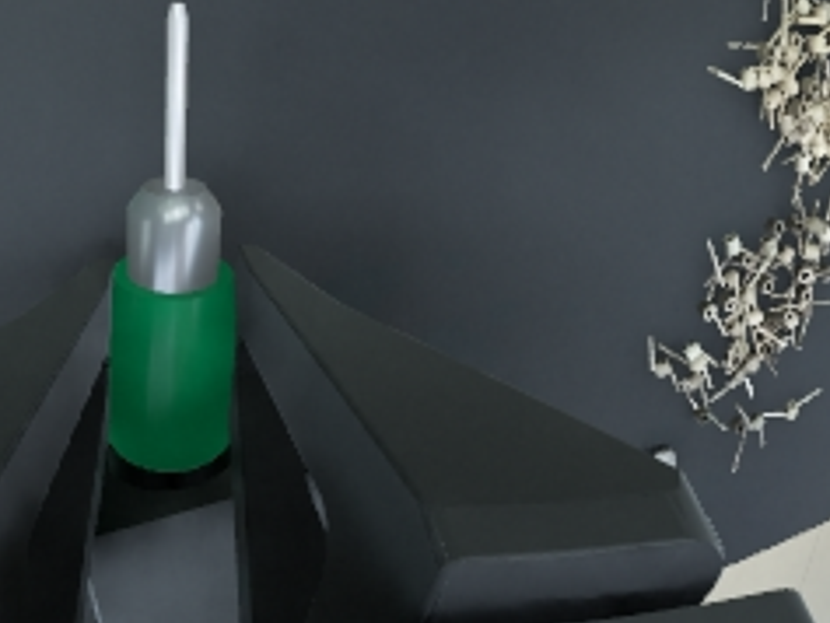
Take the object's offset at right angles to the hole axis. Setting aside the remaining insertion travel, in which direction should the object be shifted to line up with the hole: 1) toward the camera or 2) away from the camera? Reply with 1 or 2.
1

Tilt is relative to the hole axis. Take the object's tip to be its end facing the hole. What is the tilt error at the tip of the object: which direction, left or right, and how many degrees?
Left, 8°

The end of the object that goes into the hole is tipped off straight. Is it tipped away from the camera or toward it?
away

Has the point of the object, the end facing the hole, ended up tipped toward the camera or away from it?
Away from it

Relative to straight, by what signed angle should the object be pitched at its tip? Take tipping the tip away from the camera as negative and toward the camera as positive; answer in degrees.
+4°
